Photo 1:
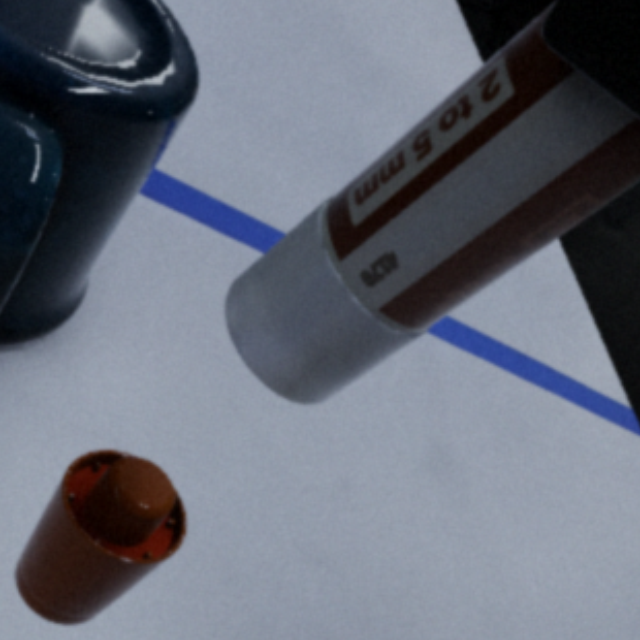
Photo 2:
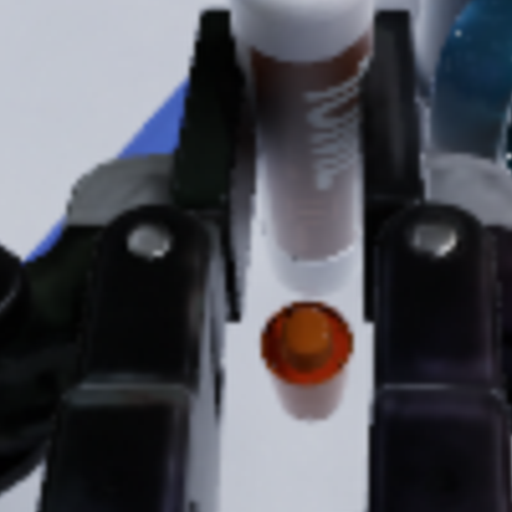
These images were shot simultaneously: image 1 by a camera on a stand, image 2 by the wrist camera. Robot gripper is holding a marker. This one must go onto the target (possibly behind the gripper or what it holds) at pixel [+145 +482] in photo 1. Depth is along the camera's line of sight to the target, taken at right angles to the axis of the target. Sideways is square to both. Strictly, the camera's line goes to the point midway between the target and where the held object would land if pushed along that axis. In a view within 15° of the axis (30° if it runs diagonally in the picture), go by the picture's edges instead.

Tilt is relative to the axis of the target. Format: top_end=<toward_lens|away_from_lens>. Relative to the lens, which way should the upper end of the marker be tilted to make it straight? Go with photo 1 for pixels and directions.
top_end=away_from_lens

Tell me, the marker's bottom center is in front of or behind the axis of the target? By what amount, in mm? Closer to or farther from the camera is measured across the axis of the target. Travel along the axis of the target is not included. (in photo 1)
behind, 2.5 mm

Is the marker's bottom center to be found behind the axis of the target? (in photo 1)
yes

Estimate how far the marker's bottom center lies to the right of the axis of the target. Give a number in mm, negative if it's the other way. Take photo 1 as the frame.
1.6

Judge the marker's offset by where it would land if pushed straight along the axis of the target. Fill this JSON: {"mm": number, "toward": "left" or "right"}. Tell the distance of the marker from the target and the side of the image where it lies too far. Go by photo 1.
{"mm": 1.6, "toward": "right"}

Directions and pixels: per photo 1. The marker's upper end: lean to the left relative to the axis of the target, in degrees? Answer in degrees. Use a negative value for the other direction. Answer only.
-9.1

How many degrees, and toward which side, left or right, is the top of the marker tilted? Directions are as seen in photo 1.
9.1 degrees, right
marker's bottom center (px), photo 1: (283, 339)
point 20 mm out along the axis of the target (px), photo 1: (219, 394)
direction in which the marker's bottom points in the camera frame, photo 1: [-0.68, 0.41, 0.61]
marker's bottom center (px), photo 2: (315, 248)
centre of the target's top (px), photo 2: (305, 328)
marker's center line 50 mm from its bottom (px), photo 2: (308, 119)
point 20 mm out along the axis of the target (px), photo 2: (301, 277)
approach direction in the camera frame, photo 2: [0.03, 0.66, 0.75]
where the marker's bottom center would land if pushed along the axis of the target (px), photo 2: (320, 330)
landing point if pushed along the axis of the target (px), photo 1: (163, 480)

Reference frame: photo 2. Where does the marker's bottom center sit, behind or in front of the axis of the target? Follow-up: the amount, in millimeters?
in front, 0.5 mm

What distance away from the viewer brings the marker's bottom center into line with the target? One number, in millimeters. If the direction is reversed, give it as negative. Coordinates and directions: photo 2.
0.5
